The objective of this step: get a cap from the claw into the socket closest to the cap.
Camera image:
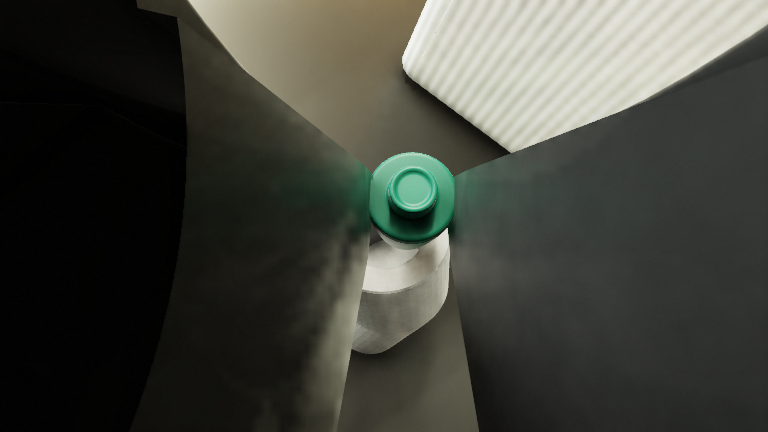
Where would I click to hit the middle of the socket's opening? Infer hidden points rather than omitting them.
(385, 234)
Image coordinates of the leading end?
(407, 218)
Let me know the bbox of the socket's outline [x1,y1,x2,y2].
[346, 204, 424, 268]
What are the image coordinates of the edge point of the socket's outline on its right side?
(423, 229)
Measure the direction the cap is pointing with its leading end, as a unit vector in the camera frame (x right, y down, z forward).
[0.02, 0.21, 0.98]
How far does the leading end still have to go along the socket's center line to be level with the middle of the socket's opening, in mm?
7.5 mm
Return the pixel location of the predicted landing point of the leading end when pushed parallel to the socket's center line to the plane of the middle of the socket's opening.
(408, 234)
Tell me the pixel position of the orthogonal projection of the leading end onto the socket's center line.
(382, 218)
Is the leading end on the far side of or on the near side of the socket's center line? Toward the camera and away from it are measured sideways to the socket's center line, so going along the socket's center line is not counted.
Near side
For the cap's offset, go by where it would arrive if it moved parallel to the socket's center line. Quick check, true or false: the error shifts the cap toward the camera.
True
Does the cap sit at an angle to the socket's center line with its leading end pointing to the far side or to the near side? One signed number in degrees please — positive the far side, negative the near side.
26
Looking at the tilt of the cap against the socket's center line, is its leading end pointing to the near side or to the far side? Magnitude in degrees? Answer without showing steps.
Far side, 26°
